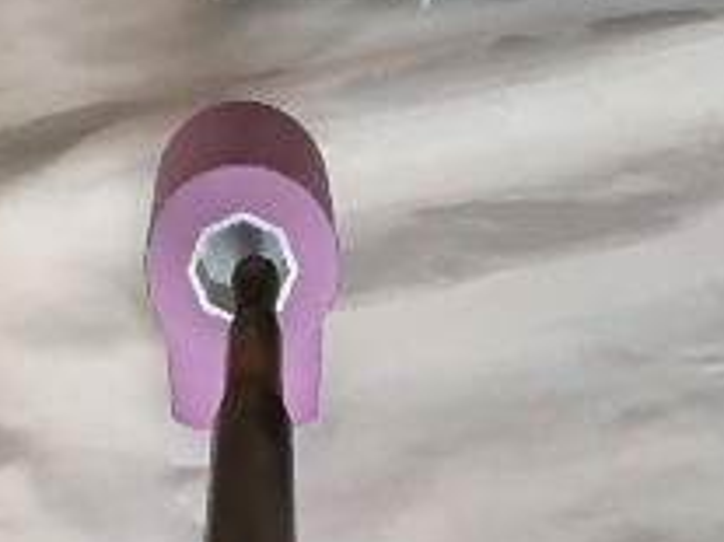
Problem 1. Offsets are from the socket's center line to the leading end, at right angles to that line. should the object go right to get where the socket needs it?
no
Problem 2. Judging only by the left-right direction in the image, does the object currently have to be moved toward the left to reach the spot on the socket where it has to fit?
Yes
